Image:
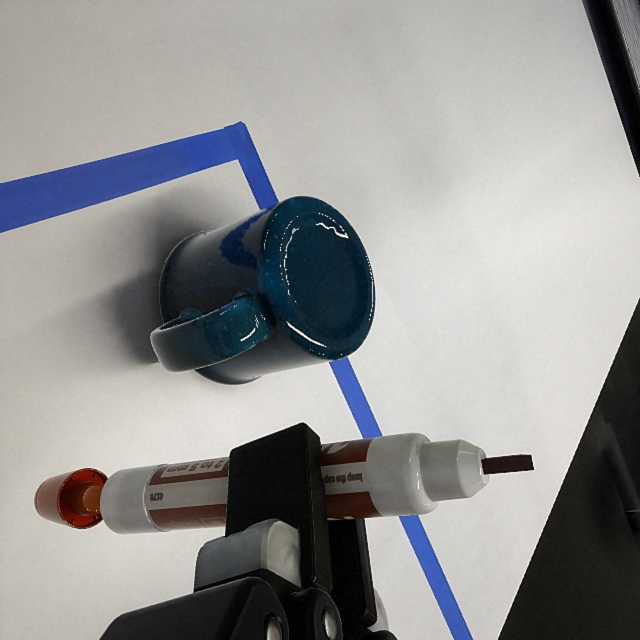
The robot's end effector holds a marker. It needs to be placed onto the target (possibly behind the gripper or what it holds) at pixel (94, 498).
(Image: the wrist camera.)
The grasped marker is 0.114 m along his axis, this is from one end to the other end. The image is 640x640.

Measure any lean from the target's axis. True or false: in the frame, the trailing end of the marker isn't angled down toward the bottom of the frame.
True

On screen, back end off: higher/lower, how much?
Higher, 4°

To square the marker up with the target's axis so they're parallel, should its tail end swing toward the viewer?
yes

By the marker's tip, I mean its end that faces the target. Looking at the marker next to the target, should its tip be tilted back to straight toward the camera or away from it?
Its tip should be tilted back away from the camera.

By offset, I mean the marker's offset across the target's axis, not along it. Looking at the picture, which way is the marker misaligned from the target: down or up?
Down

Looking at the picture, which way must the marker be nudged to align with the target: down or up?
Up

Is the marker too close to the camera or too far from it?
Too close

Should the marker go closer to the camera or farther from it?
Farther

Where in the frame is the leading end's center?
(124, 501)

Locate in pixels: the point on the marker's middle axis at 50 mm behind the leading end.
(269, 487)

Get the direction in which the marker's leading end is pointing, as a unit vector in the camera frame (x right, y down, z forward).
[-0.86, 0.21, 0.46]

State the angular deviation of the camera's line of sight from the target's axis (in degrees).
27°

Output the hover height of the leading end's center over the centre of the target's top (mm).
24 mm

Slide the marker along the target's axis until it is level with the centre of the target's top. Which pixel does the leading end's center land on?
(85, 501)

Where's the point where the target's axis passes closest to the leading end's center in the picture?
(134, 498)
